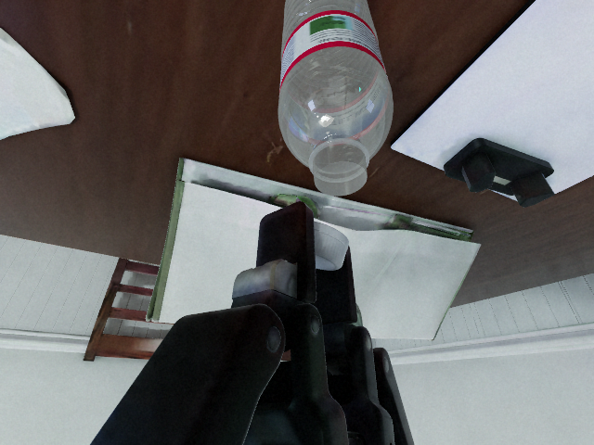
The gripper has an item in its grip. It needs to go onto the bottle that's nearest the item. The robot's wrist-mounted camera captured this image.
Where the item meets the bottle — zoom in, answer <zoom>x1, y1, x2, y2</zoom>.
<zoom>210, 130, 380, 300</zoom>
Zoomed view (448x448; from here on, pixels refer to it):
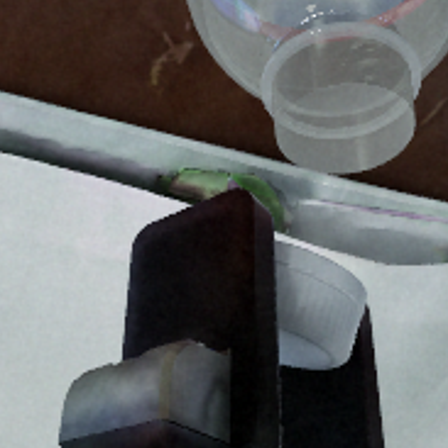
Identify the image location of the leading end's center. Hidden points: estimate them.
(280, 273)
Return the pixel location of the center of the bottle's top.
(344, 132)
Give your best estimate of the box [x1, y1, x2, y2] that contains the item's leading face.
[195, 232, 368, 308]
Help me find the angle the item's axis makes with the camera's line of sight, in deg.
71°
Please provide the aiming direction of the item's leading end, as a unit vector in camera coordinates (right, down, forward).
[0.30, -0.89, 0.34]
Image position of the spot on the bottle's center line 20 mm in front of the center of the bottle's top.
(353, 225)
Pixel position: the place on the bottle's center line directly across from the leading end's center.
(357, 263)
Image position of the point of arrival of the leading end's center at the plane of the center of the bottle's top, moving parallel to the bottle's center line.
(276, 144)
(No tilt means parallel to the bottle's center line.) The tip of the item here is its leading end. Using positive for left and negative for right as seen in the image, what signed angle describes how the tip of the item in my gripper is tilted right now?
-18°
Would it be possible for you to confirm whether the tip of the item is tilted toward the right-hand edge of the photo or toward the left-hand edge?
It is tilted toward the right-hand edge.
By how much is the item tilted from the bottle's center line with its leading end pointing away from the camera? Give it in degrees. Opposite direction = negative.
-8
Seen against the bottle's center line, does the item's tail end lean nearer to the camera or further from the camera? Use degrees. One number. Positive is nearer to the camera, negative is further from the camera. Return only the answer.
-8
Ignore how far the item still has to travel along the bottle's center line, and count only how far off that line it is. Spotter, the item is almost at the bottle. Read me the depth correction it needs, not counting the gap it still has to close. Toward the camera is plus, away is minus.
+1.8 mm
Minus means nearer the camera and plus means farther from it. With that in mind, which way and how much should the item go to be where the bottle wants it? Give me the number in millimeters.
-1.8 mm
